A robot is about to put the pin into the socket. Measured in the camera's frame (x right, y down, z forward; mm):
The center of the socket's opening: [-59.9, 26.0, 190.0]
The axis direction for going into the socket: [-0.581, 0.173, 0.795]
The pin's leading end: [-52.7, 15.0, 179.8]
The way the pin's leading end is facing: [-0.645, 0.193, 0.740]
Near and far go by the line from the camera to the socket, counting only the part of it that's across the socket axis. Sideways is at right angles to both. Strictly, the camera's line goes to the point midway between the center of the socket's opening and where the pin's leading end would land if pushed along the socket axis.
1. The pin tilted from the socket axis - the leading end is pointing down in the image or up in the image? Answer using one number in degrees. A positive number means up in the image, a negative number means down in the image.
0
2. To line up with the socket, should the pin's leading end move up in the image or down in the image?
down
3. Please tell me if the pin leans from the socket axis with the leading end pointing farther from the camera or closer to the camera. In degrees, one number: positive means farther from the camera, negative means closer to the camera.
-5
